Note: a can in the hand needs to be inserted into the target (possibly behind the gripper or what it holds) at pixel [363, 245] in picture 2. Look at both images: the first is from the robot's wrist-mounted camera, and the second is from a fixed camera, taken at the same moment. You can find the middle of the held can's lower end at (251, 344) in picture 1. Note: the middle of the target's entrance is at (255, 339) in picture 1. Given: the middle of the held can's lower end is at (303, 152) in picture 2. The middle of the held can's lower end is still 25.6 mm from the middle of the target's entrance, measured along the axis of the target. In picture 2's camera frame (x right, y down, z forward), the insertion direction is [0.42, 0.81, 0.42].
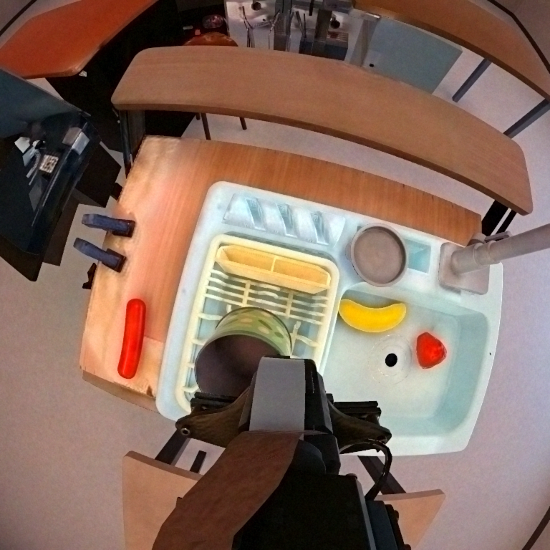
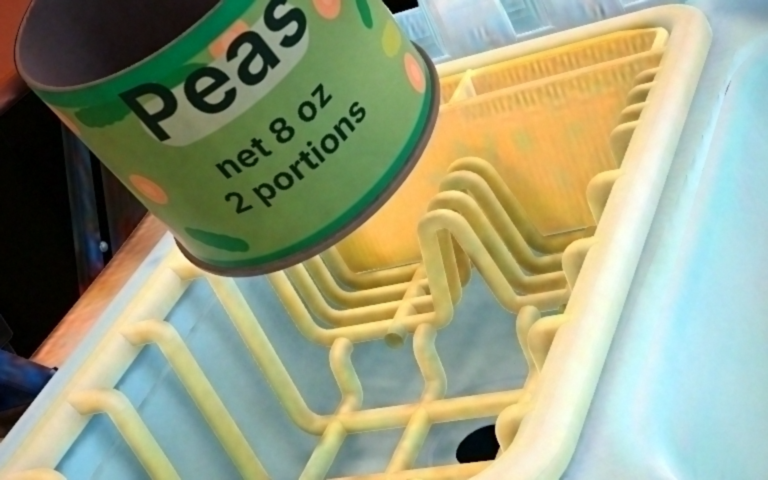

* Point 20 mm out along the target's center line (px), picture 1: (254, 342)
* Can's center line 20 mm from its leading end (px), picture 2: (251, 89)

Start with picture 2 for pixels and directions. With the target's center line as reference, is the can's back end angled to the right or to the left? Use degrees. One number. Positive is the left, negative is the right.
+9.8

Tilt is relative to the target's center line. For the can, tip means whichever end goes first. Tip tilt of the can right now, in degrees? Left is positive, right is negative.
-9.8°
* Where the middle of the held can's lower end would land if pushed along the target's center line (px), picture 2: (355, 250)

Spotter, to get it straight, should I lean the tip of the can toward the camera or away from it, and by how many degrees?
Toward the camera, 13.5°

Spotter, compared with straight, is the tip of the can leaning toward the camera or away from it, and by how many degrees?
Away from the camera, 13.5°
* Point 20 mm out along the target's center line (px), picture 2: (323, 170)
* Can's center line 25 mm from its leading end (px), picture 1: (247, 357)

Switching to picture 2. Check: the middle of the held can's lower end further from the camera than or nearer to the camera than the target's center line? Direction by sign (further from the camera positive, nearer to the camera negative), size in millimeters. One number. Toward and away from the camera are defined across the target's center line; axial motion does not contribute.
0
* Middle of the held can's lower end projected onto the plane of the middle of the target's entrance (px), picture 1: (253, 340)
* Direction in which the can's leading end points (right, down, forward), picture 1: [0.05, -0.16, 0.99]

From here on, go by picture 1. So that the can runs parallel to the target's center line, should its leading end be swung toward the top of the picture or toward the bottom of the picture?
Down
